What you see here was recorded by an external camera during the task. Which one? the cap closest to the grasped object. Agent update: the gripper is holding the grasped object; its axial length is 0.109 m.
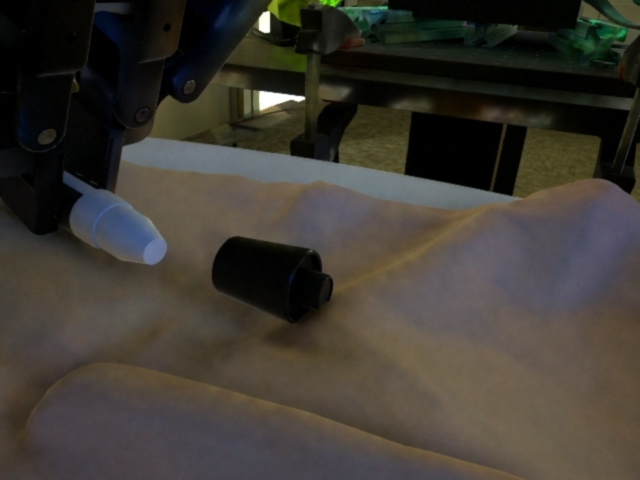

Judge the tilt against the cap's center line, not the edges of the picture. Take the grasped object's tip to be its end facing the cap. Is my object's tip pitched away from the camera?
No.
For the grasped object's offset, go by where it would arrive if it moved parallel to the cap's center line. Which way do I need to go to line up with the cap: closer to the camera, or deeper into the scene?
Deeper into the scene.
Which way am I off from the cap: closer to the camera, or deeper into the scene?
Closer to the camera.
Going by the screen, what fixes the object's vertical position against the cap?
Bring it higher
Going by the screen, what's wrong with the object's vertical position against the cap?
It's low
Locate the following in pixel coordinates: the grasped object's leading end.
[155, 251]
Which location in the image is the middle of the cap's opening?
[229, 264]
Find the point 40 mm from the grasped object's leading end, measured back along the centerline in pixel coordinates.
[74, 202]
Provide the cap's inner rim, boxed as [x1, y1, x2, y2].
[212, 238, 244, 290]
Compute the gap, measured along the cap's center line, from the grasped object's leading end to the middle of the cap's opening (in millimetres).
23.2 mm
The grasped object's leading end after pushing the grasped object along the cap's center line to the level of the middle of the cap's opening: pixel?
[223, 272]
